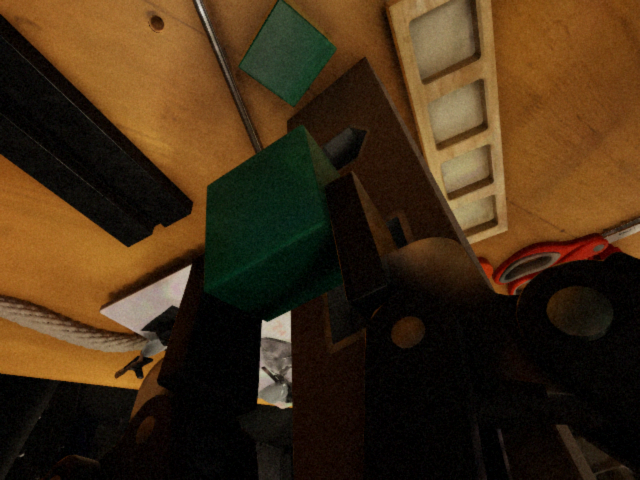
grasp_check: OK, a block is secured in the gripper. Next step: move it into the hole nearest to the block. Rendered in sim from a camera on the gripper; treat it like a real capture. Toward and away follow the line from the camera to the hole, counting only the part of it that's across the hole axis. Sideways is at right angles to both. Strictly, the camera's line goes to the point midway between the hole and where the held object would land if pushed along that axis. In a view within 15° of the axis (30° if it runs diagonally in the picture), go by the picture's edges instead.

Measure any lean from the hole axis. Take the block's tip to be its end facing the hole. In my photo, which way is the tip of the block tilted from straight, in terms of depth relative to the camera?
Away from the camera

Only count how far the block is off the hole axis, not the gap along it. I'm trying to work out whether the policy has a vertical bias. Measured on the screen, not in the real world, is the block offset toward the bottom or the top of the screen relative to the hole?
Bottom
